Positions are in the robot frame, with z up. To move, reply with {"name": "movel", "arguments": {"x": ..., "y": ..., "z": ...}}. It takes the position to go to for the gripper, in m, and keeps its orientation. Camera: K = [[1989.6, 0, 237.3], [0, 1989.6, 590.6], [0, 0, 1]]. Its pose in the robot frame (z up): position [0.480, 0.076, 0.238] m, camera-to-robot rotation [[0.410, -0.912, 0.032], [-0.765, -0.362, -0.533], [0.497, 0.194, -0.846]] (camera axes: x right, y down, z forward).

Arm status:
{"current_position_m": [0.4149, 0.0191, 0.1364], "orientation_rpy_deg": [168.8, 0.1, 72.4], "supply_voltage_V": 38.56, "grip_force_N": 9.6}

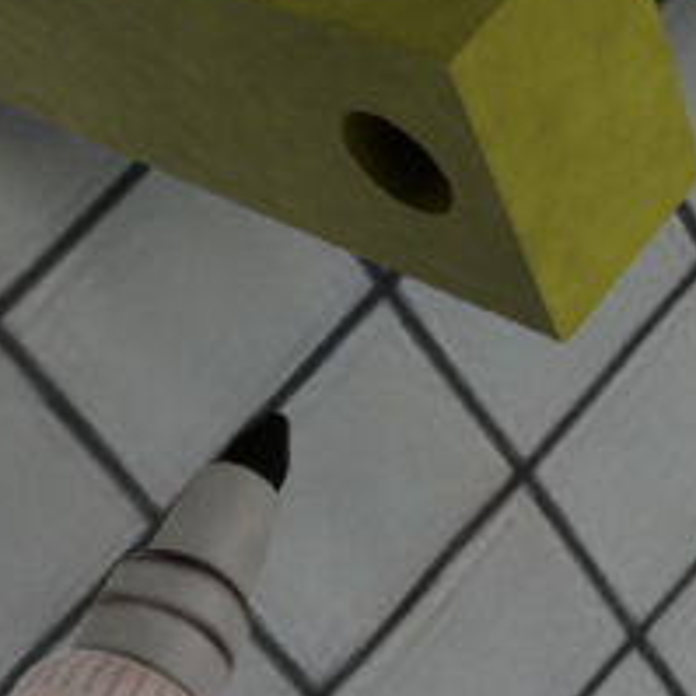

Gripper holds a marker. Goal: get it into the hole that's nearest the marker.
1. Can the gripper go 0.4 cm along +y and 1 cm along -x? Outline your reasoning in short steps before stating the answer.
Now at [0.4149, 0.0191, 0.1364]
Move by [-0.0100, 0.0040, 0.0000]
x: 0.4149 - 0.0100 = 0.4049
y: 0.0191 + 0.0040 = 0.0231
z: 0.1364 + 0.0000 = 0.1364
=> {"name": "movel", "arguments": {"x": 0.4049, "y": 0.0231, "z": 0.1364}}

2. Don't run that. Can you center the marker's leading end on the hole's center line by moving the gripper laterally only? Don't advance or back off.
{"name": "movel", "arguments": {"x": 0.4154, "y": 0.0207, "z": 0.1255}}
